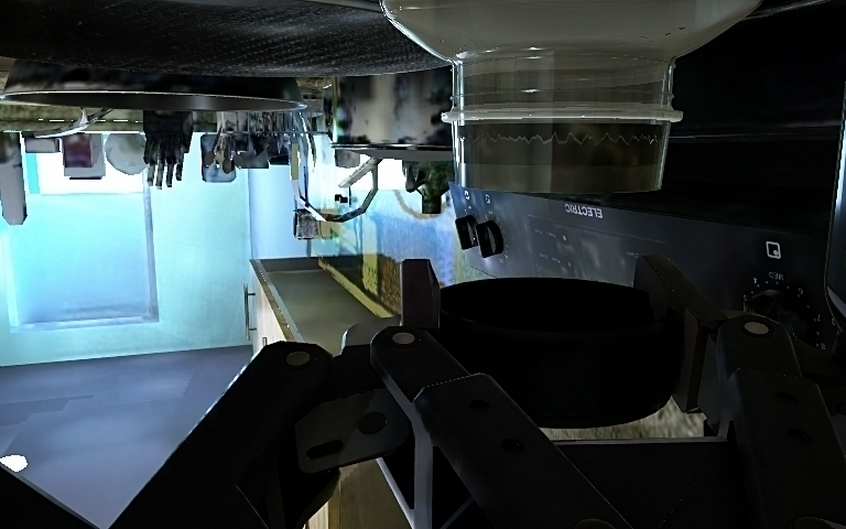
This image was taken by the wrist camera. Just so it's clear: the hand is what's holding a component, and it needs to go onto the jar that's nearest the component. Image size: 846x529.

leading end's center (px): (547, 300)
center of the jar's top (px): (555, 186)
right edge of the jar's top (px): (661, 187)
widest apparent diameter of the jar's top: 205 px
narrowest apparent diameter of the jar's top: 12 px
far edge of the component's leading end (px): (548, 277)
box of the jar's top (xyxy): [455, 180, 661, 193]
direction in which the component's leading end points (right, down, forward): [0.00, -0.98, -0.17]
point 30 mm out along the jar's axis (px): (551, 306)
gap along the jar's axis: 24.5 mm
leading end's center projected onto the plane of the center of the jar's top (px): (551, 190)
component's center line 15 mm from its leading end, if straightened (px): (545, 363)
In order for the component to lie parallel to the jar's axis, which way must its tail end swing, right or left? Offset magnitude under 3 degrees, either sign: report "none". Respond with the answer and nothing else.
none
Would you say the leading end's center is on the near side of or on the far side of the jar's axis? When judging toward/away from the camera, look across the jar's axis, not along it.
near side
